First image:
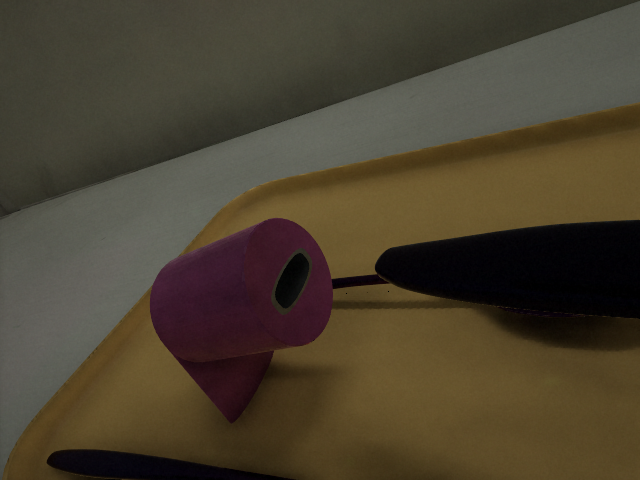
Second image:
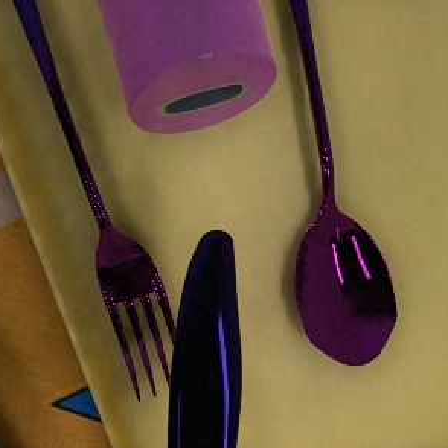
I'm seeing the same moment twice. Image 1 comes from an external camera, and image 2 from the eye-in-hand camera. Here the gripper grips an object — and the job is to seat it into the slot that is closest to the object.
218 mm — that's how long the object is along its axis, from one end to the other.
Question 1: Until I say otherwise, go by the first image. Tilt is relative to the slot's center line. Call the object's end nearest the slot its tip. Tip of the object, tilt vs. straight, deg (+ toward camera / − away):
-16°
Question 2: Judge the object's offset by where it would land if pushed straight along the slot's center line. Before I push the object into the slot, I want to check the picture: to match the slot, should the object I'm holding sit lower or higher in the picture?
higher
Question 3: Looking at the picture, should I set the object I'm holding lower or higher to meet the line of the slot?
higher
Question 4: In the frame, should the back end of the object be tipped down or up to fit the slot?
up
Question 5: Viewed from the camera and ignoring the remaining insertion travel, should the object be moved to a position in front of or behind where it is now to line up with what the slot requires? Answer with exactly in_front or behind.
behind
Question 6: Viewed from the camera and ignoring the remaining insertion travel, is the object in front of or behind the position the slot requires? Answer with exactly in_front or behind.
in_front
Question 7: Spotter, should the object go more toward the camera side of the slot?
No
